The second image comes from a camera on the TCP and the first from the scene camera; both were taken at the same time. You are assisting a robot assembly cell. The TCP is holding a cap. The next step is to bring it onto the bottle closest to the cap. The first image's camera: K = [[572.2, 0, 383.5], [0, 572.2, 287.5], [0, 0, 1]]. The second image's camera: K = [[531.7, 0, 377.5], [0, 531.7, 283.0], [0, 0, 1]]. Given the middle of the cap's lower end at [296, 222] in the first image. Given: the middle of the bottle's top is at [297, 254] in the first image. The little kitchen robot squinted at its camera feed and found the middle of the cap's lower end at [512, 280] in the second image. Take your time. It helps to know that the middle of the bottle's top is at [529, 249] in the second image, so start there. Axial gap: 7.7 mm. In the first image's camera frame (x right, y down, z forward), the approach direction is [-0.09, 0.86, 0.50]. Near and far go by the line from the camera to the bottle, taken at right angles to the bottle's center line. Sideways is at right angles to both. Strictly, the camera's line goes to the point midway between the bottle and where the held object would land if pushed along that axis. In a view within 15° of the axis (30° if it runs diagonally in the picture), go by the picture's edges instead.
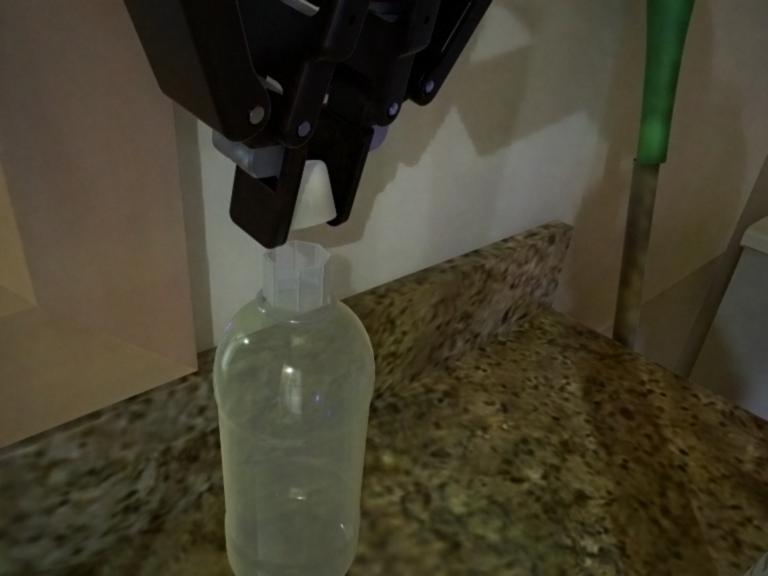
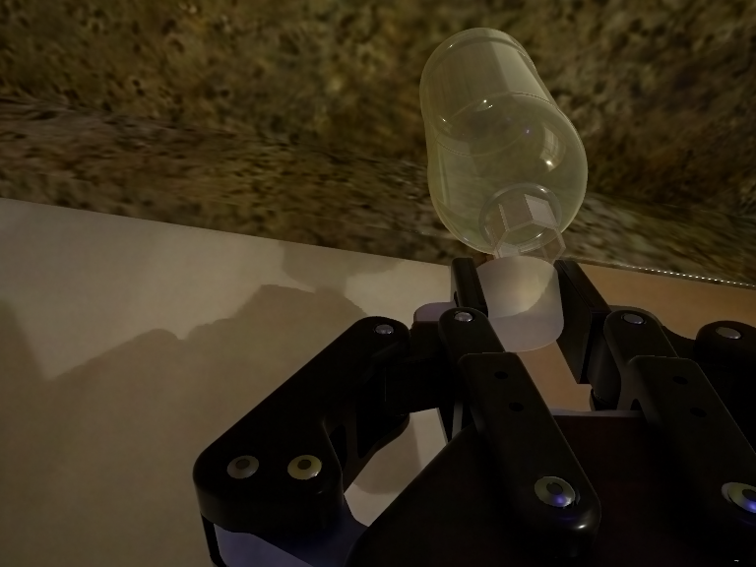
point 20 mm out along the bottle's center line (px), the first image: [297, 198]
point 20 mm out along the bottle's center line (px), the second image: [542, 289]
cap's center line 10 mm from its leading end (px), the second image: [514, 308]
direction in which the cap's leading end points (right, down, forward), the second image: [0.05, -0.85, 0.52]
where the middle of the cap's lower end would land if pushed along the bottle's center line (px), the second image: [508, 265]
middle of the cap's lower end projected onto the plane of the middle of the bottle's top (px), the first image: [296, 243]
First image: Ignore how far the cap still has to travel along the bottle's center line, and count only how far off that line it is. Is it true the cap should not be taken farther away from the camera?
Yes
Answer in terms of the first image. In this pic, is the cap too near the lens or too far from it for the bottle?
Too far
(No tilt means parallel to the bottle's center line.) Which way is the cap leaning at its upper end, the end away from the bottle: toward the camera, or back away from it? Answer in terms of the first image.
Back away from it
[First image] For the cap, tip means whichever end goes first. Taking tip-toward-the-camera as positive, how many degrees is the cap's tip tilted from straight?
15 degrees
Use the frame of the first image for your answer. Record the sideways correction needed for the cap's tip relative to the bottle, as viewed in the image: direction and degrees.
Left, 12°
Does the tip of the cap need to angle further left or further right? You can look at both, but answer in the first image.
Further left
